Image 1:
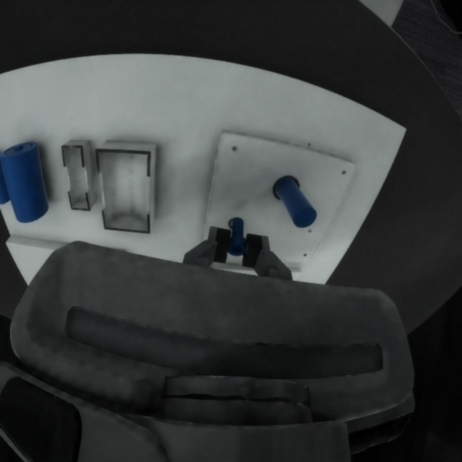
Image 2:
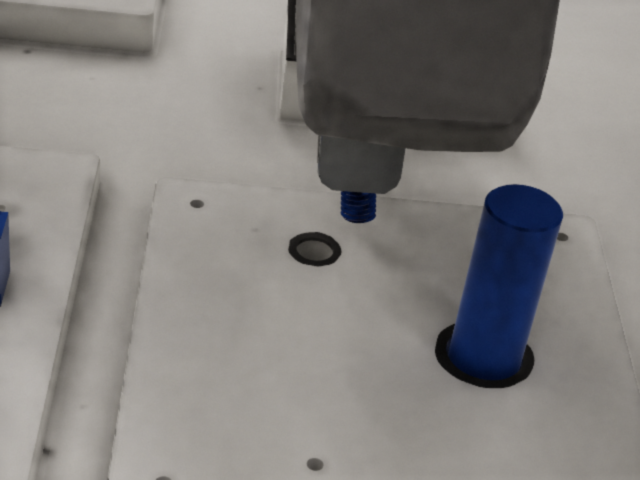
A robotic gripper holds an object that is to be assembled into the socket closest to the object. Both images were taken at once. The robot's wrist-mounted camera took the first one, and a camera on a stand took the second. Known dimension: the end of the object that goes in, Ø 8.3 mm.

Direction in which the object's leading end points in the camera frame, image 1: [0.06, -0.69, 0.72]
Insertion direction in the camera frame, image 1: [-0.10, -0.62, 0.78]
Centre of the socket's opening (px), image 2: [314, 248]
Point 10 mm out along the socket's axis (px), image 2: [319, 215]
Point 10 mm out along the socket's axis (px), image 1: [237, 231]
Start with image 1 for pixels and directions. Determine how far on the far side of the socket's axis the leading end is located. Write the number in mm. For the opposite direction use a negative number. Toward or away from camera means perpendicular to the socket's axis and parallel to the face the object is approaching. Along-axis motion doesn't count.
-9
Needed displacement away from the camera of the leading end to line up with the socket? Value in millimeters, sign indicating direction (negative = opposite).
9
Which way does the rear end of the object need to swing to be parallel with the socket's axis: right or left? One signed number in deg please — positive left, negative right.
-10
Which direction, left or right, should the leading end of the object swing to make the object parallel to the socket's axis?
Left
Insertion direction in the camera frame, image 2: [-0.11, 0.79, 0.61]
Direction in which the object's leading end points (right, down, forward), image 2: [0.01, 0.87, 0.50]
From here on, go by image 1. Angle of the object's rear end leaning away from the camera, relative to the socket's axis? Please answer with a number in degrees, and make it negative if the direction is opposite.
4
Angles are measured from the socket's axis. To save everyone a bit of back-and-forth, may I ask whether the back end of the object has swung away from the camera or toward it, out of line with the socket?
Away
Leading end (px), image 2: [358, 215]
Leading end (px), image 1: [238, 222]
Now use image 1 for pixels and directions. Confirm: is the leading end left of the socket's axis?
No
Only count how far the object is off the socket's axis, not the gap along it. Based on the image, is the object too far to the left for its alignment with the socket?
No
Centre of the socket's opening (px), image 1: [236, 223]
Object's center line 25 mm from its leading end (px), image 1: [236, 246]
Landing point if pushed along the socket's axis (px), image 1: [236, 214]
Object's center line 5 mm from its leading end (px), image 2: [358, 196]
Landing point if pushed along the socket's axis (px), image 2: [352, 248]
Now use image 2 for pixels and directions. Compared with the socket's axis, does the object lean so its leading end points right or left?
Right
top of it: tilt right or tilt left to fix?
right
